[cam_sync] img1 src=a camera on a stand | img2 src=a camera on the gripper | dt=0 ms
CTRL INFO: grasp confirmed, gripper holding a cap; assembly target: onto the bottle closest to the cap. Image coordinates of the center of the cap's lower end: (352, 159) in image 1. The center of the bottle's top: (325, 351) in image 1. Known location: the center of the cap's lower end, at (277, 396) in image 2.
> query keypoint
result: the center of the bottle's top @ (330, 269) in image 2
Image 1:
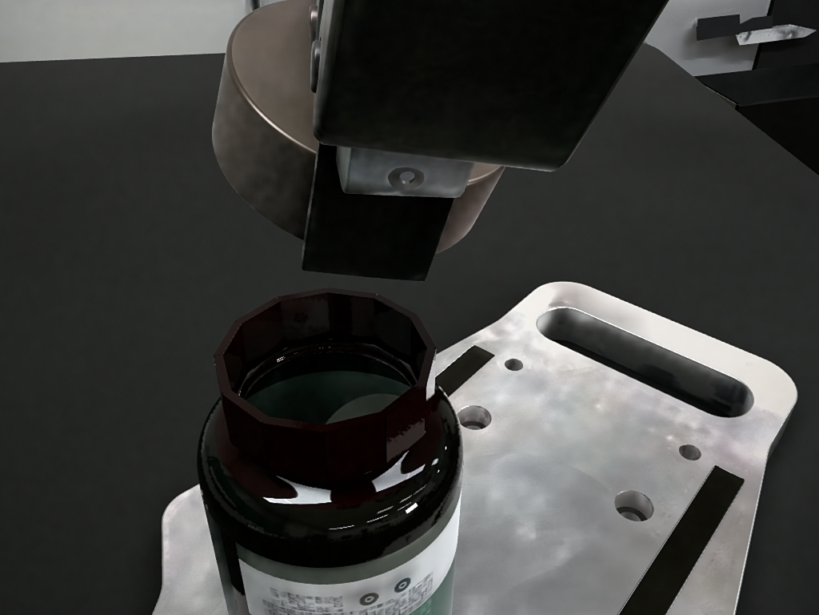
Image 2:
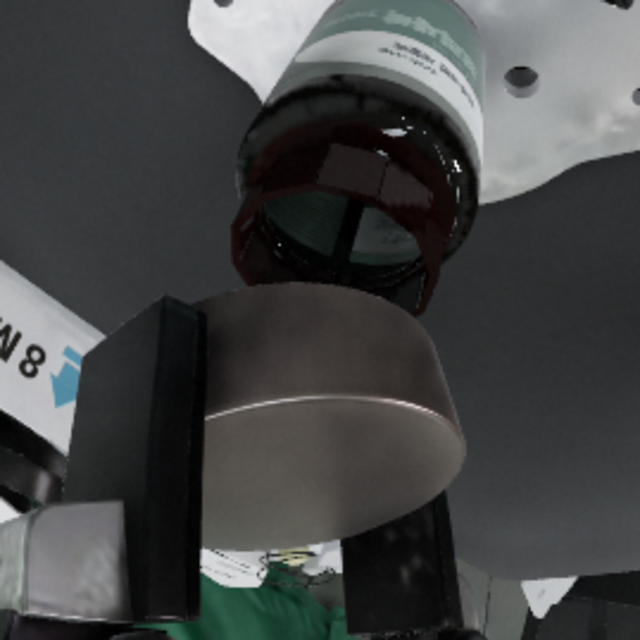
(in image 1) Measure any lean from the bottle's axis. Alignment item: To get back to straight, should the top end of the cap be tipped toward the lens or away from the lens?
The top end should be tipped 13° away from the lens.
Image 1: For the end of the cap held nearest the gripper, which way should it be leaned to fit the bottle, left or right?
left
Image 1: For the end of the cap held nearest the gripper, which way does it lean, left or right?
right
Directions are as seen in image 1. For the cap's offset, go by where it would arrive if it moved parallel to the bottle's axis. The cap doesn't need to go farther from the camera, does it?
No, it doesn't.
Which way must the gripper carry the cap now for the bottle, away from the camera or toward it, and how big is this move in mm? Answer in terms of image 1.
Toward the camera, 9.3 mm.
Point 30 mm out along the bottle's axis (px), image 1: (317, 233)
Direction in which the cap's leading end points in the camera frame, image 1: [-0.33, 0.63, 0.70]
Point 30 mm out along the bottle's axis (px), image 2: (297, 379)
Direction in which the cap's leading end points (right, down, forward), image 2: [-0.18, -0.81, 0.56]
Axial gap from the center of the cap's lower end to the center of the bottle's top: 0.0411 m
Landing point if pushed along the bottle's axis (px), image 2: (330, 230)
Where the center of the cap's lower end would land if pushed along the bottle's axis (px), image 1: (358, 323)
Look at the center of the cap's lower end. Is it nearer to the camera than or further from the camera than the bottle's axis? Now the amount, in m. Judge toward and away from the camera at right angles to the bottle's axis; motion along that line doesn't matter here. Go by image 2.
0.0117 m nearer
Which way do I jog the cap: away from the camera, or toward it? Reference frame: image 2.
away
